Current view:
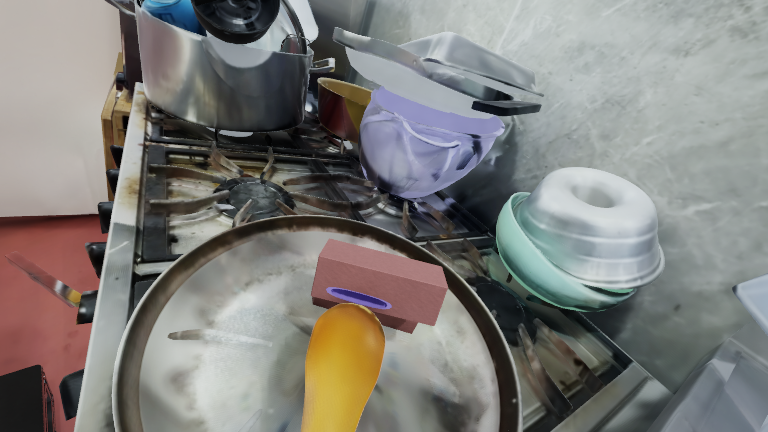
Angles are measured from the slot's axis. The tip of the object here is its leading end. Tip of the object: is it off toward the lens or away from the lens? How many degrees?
Toward the lens, 4°
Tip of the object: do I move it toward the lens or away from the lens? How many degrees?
Away from the lens, 4°
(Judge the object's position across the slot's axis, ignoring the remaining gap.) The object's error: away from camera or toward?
Away from the camera.
